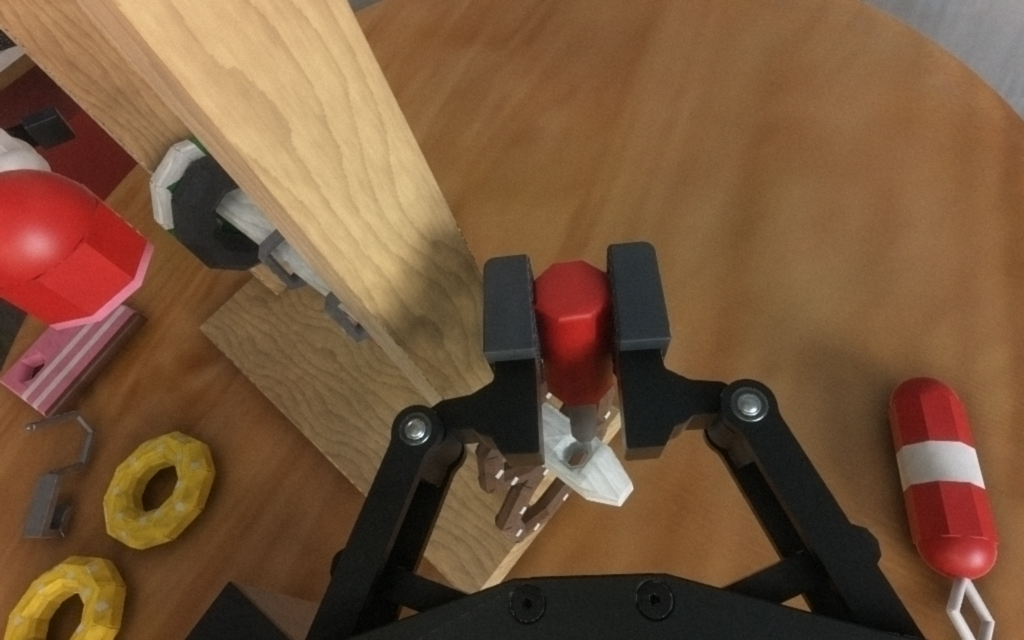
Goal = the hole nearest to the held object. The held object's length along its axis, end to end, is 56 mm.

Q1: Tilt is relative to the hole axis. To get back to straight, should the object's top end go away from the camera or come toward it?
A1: Toward
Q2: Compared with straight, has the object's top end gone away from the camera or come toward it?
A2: Away
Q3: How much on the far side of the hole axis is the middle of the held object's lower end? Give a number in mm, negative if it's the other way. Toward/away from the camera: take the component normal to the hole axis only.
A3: -4.7
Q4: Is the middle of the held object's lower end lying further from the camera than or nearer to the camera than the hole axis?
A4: nearer
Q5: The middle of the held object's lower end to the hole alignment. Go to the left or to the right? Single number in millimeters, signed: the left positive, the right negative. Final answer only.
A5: 3.7
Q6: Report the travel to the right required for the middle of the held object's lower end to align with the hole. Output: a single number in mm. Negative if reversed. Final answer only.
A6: -3.7
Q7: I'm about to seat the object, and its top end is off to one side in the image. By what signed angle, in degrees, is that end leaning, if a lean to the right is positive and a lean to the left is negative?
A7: 7°
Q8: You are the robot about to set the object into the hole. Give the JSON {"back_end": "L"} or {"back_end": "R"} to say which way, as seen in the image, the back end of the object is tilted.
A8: {"back_end": "R"}
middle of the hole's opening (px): (574, 451)
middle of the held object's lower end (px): (584, 437)
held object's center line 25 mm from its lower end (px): (579, 383)
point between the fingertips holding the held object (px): (570, 280)
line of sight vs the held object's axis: 26 degrees
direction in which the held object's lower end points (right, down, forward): [0.14, 0.60, 0.79]
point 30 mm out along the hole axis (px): (553, 405)
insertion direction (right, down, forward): [0.24, 0.52, 0.82]
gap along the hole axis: 17.2 mm
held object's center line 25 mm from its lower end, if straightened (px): (567, 394)
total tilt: 8 degrees
